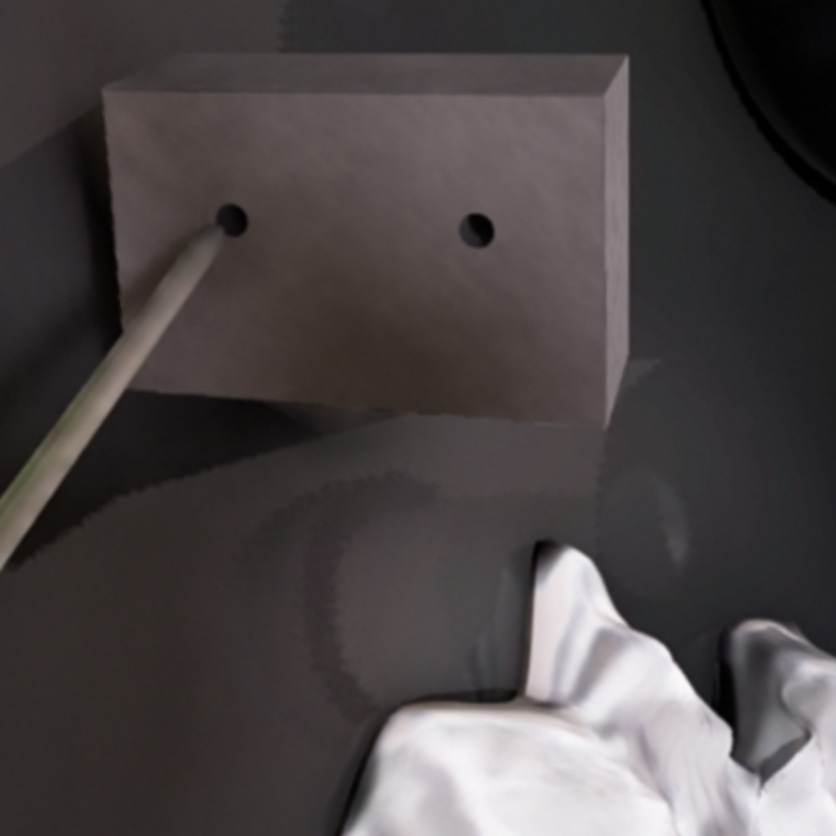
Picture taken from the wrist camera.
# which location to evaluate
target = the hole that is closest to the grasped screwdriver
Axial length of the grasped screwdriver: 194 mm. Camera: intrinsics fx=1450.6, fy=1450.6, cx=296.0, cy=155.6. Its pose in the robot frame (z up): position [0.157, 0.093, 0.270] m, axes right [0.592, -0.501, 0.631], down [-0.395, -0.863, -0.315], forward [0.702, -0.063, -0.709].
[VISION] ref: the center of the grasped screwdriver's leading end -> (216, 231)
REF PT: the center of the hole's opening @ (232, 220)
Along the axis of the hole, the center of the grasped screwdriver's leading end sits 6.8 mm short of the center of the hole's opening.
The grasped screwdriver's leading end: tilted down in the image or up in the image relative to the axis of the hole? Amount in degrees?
up, 10°

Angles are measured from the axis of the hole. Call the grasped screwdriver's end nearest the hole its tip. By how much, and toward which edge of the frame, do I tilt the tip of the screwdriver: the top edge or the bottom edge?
10° toward the bottom edge

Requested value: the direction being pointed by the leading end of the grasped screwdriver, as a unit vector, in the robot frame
[0.93, 0.16, -0.32]

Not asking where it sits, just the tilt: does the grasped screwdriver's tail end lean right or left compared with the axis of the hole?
right

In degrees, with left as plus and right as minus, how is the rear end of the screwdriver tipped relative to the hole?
-3°

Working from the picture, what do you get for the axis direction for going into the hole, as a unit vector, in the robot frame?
[0.93, -0.01, -0.38]

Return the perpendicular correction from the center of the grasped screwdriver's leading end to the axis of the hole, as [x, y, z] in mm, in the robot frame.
[0.0, -0.2, 0.1]
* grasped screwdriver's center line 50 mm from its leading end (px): (94, 404)
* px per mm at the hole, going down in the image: 5.8
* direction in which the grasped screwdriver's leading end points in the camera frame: [0.27, -0.40, 0.88]
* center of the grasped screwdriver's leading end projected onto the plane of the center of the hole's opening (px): (231, 219)
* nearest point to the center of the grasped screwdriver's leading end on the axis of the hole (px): (216, 232)
